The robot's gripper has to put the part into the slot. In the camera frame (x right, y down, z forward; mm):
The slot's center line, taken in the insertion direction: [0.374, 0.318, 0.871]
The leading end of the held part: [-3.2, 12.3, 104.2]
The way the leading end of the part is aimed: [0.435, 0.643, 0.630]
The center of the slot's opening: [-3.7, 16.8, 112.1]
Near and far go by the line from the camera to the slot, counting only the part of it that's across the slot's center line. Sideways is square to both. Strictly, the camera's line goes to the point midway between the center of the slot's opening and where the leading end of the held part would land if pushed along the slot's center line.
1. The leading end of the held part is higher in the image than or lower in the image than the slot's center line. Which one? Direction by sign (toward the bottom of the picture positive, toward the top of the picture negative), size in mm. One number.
-3.2
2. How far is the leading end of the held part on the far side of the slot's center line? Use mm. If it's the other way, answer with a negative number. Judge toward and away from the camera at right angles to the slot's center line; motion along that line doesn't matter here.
-2.6
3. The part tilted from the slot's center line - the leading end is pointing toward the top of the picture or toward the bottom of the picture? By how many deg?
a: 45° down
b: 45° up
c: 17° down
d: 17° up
c
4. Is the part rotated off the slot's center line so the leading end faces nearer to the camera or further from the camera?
nearer
